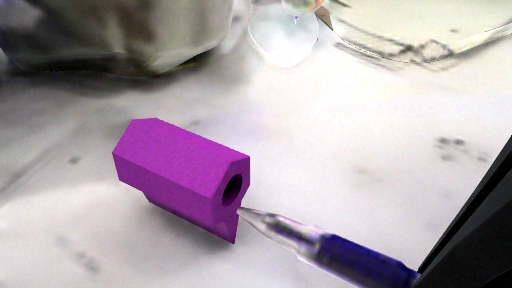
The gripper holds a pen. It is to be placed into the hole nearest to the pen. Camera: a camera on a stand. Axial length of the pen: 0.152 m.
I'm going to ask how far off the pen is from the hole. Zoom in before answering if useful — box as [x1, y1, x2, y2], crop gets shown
[190, 108, 370, 288]
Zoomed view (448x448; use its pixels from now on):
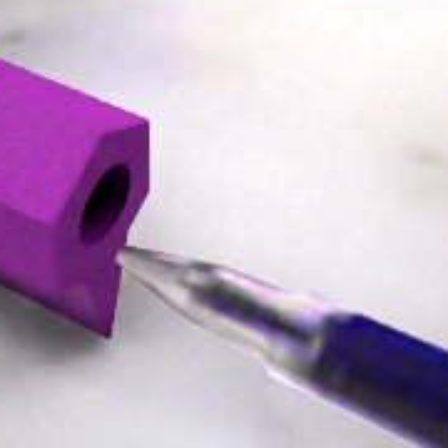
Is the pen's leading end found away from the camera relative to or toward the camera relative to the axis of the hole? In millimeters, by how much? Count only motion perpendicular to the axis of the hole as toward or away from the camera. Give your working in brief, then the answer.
Leading end at (121, 254), hole at (105, 206)
Gap along the axis ≈ 5.8 mm
Pushed straight in, it lands at (86, 238)
Its miss has a component of 4.6 px toward the camera
Scale that way ≈ 2.82 px/mm
Offset = 4.6 / 2.82 = 1.6 mm
So: 1.6 mm toward
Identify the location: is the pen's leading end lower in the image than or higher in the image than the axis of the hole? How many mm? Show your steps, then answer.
Leading end at (121, 254), hole at (105, 206)
Gap along the axis ≈ 5.8 mm
Pushed straight in, it lands at (86, 238)
Its miss has a component of 36.7 px down in the image
Scale that way ≈ 7.15 px/mm
Offset = 36.7 / 7.15 = 5.1 mm
So: 5.1 mm lower
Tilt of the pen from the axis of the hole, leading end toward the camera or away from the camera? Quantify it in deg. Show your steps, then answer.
If it were straight, the pen would be seen about 68° from end-on
It's seen about 67° from end-on
Its tail end leans 68 - 67 = 1° toward the camera, so its leading end points away from the camera
So: 1 deg away
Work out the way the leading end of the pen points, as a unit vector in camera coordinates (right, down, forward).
[-0.85, -0.33, 0.41]
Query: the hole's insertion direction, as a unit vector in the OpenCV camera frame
[-0.86, -0.34, 0.39]
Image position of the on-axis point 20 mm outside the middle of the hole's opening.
(229, 262)
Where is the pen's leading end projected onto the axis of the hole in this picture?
(140, 222)
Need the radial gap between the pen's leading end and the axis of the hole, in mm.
5.4
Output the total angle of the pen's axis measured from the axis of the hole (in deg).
1
